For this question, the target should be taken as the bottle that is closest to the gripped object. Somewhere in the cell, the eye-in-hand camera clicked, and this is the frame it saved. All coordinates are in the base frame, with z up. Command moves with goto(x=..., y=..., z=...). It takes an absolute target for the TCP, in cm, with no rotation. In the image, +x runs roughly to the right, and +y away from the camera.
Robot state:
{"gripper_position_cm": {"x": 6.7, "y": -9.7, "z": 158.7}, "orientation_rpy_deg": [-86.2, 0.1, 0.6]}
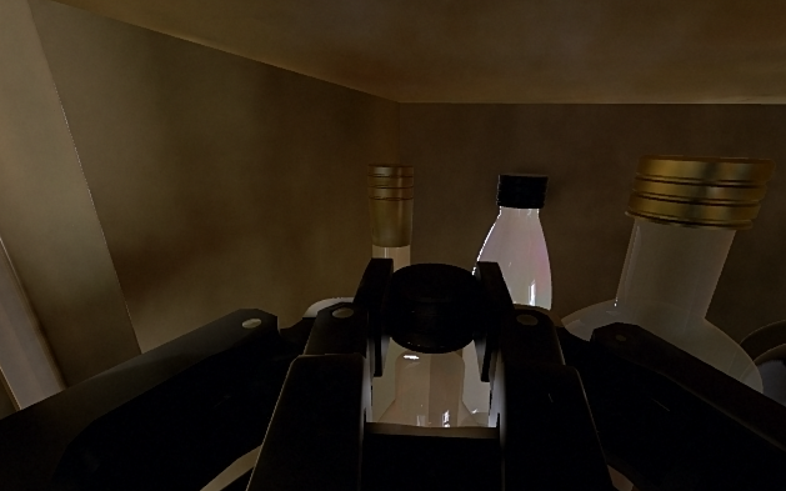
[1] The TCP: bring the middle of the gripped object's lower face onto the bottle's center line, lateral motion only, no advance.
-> goto(x=6.7, y=-9.7, z=158.7)
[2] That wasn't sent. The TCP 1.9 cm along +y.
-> goto(x=6.7, y=-7.8, z=158.7)
